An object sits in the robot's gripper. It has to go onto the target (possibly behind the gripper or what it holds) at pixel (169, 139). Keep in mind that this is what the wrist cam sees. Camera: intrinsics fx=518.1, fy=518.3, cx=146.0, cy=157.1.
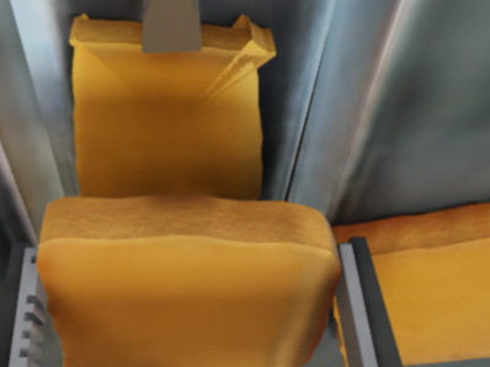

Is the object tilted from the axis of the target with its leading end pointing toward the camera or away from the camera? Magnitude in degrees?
Toward, 1°
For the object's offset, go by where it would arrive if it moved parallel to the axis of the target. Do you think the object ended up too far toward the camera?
No
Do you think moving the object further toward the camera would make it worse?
No
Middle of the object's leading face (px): (185, 286)
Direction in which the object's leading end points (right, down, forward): [0.02, -0.74, 0.67]
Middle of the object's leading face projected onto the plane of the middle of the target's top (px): (182, 182)
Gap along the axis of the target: 0.0413 m
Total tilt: 1°
